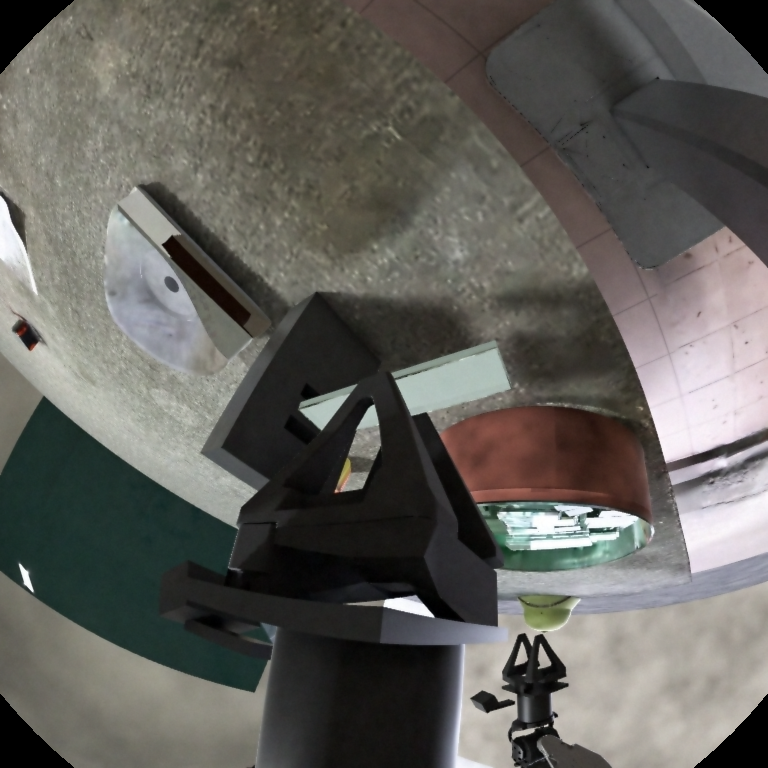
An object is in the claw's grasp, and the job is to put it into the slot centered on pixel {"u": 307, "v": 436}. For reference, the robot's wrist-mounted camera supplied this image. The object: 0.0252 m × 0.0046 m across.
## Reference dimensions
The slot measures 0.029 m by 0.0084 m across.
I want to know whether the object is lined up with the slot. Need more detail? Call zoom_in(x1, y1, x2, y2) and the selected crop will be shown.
zoom_in(200, 310, 470, 580)
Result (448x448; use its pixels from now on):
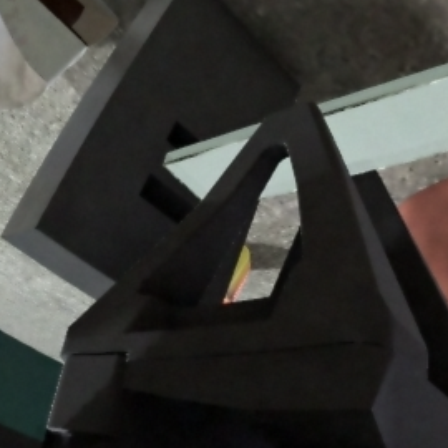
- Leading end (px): (190, 183)
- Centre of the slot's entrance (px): (178, 210)
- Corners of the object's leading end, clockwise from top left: (166, 152), (215, 199), (212, 211), (162, 165)
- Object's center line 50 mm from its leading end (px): (336, 142)
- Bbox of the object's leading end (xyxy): [162, 152, 215, 211]
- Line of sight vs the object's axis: 53 deg
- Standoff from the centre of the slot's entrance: 0.0057 m
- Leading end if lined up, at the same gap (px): (189, 207)
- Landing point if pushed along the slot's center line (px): (179, 186)

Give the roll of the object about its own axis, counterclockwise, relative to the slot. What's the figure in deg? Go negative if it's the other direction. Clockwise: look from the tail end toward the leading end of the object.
2

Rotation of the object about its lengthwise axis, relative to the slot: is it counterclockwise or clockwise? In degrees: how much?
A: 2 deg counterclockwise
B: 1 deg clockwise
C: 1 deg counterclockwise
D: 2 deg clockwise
A

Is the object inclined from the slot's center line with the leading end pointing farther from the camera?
No

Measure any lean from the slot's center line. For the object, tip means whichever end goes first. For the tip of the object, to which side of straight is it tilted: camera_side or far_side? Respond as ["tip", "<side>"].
["tip", "camera_side"]

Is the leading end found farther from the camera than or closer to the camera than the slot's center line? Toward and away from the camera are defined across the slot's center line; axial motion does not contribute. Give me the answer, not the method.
Farther

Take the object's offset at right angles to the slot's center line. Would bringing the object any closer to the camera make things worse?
No

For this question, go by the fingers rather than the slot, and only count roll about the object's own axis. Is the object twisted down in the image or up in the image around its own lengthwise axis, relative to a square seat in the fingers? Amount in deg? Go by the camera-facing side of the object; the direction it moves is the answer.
Down, 1 deg

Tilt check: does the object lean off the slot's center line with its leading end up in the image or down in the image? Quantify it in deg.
Down, 1 deg
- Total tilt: 13 deg
